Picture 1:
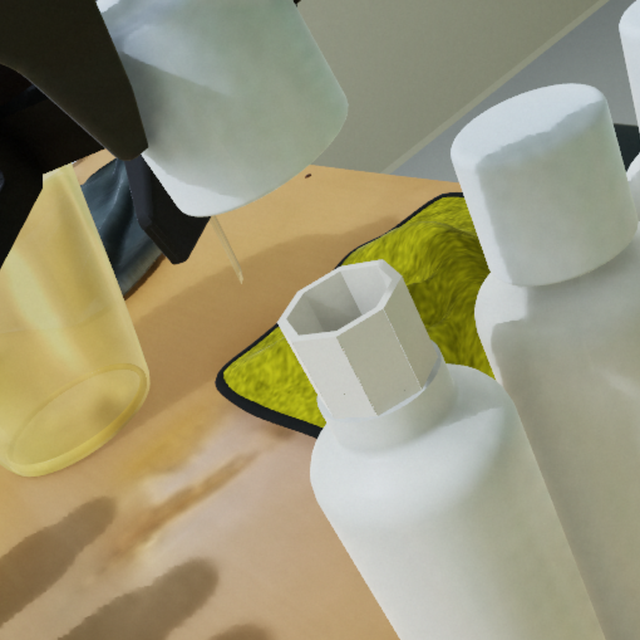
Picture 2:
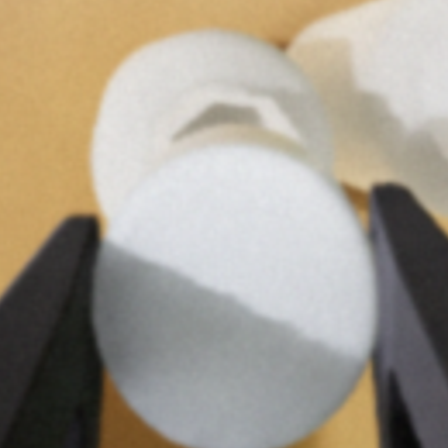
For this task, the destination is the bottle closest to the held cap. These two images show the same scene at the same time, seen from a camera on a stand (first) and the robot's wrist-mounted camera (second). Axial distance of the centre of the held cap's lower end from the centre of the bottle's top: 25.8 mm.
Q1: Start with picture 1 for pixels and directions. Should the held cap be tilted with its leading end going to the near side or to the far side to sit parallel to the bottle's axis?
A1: near side
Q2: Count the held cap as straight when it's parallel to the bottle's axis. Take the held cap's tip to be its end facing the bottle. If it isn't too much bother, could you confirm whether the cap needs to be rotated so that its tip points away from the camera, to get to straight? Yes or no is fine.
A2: No
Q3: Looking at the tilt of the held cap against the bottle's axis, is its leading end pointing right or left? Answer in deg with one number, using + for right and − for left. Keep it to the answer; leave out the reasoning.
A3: 5.5
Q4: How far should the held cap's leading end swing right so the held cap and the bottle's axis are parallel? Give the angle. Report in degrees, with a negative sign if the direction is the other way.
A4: -5.5
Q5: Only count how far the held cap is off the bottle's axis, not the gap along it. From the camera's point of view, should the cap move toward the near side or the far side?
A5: Toward the far side.
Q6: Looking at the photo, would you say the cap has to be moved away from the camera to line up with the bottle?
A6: Yes
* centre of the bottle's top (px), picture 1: (338, 298)
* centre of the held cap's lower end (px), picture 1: (262, 153)
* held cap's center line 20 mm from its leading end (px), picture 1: (169, 4)
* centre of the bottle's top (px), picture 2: (232, 171)
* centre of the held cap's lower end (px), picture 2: (236, 252)
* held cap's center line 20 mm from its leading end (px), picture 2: (236, 291)
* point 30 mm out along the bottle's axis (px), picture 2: (261, 199)
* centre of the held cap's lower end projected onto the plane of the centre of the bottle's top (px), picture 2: (215, 218)
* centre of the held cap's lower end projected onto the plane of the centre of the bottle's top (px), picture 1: (343, 317)
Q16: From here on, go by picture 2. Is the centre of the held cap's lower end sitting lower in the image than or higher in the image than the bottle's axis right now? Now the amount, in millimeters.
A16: lower, 5.5 mm
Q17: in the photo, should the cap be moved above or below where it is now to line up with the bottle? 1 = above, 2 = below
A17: 1
